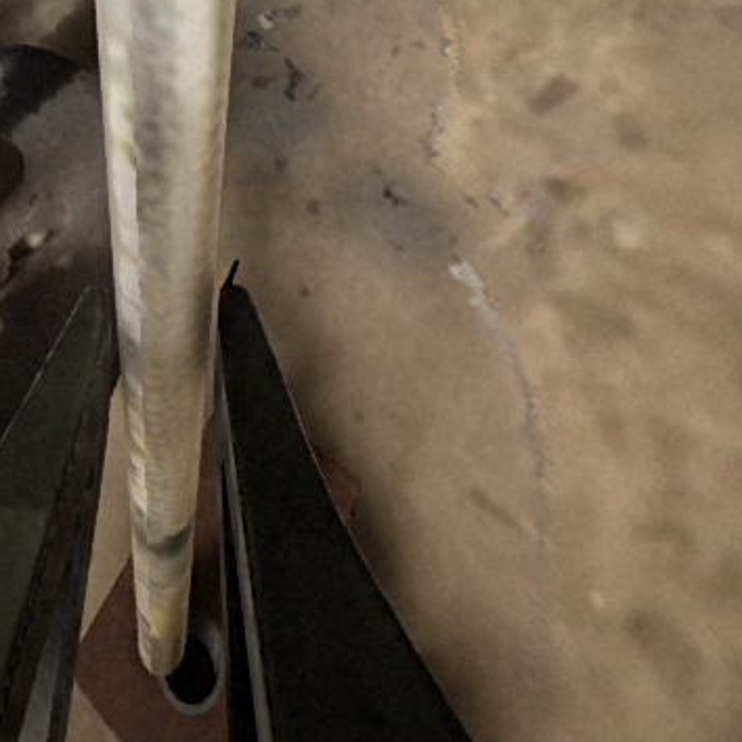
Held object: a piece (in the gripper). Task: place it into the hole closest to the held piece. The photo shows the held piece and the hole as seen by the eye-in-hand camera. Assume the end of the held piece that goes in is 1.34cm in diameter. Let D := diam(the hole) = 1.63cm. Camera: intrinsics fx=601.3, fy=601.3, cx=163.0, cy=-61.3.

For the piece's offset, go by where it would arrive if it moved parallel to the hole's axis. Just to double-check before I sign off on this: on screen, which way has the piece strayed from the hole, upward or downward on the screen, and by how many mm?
Upward, 3.2 mm
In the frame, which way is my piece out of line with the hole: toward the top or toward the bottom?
top
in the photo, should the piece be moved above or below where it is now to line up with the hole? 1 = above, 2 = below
2
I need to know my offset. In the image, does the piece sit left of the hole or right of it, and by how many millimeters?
Left of it, 8.3 mm
